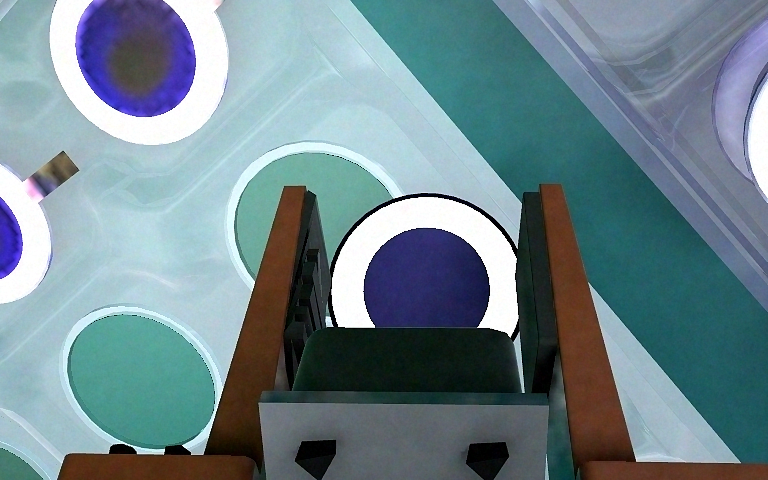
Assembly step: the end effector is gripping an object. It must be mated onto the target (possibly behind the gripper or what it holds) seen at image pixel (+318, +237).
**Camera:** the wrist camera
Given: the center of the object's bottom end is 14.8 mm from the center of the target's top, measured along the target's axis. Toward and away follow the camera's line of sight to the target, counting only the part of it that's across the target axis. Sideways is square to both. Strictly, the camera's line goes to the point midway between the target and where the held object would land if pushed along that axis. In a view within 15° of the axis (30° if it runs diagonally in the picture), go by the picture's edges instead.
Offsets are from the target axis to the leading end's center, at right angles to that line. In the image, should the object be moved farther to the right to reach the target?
No
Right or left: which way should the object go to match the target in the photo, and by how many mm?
Left, 27 mm
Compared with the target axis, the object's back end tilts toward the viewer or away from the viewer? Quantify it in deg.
toward, 34 degrees
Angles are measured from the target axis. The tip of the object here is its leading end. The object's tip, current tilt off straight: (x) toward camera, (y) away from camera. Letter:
y
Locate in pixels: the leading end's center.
(426, 290)
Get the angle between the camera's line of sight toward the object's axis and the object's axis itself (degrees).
9 degrees
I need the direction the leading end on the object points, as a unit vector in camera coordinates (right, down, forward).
[0.07, 0.21, 0.97]
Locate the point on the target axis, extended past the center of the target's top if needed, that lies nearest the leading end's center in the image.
(302, 263)
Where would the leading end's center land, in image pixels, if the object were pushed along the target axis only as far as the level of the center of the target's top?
(434, 263)
